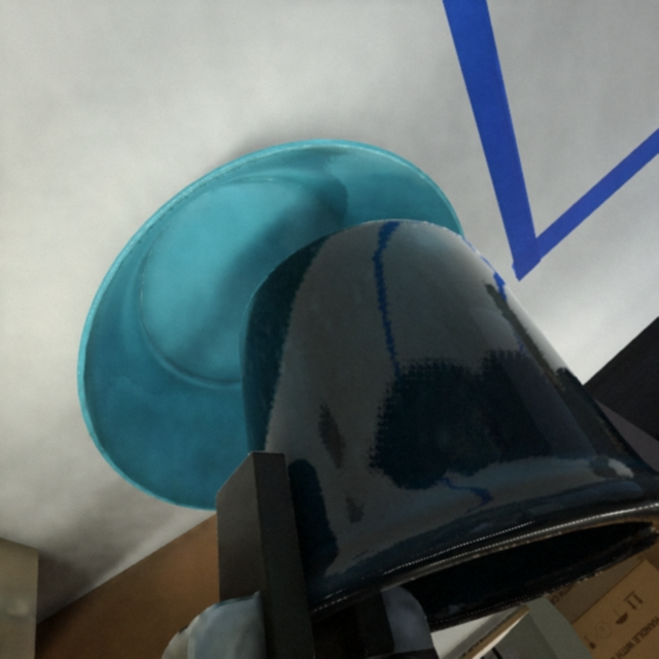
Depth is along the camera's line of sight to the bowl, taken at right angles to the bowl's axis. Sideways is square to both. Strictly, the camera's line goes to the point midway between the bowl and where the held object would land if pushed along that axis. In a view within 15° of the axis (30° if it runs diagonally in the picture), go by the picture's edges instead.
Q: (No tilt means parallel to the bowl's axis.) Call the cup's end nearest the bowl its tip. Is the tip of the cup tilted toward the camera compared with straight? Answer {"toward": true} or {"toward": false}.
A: {"toward": true}

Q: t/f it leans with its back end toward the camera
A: false

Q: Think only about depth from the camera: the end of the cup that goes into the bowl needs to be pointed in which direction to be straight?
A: Away from the camera

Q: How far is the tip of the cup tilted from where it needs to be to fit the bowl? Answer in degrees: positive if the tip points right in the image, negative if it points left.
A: +19°

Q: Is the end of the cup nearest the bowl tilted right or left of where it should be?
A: right

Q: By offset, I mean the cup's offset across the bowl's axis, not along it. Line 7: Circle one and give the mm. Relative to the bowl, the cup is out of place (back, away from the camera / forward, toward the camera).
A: Forward, toward the camera, 12.0 mm

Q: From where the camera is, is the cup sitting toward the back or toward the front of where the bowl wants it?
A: front

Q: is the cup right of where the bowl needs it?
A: yes

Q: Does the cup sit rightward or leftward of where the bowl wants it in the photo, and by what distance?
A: Rightward, 25.9 mm

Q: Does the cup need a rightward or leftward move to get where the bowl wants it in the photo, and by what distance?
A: Leftward, 25.9 mm
